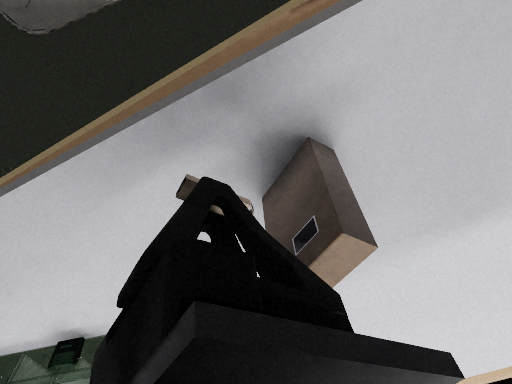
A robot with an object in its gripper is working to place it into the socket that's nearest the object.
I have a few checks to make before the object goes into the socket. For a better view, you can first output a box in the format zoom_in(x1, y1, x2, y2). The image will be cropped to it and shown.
zoom_in(130, 110, 330, 310)
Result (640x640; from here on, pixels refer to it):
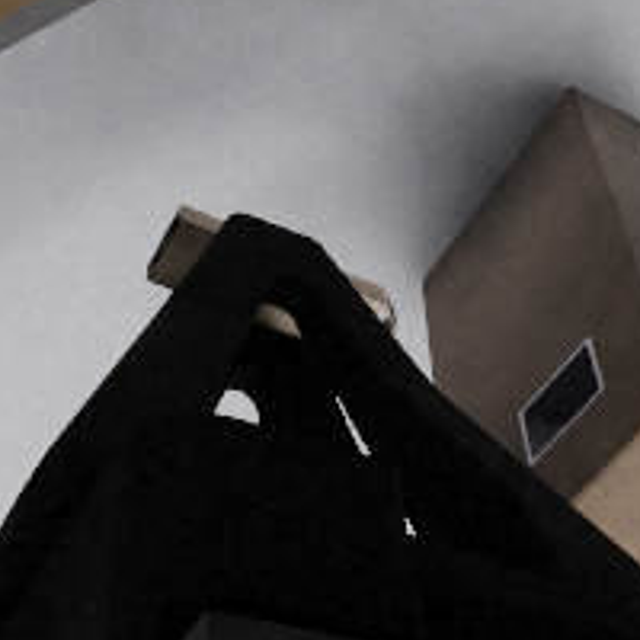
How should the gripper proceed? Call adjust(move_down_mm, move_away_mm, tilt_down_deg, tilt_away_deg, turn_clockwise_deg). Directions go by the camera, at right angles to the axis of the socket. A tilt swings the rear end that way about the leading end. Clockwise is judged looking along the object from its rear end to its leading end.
adjust(0.4, -10.4, 0, 1, 6)
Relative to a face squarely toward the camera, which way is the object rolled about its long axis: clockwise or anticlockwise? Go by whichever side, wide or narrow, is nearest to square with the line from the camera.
clockwise
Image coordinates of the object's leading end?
[388, 332]
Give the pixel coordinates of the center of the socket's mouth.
[559, 401]
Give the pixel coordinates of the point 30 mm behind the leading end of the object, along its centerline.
[211, 261]
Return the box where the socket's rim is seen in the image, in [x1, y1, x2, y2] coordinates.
[522, 342, 599, 461]
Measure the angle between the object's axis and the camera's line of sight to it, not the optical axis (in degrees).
68°
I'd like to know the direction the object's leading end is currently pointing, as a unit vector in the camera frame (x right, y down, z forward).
[0.85, 0.37, 0.37]
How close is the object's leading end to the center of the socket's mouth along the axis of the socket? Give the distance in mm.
26.7 mm
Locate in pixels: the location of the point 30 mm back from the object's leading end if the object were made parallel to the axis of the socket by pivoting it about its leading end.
[210, 262]
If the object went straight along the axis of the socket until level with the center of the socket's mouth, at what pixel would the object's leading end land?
[529, 387]
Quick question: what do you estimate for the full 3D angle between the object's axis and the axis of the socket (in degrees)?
1°
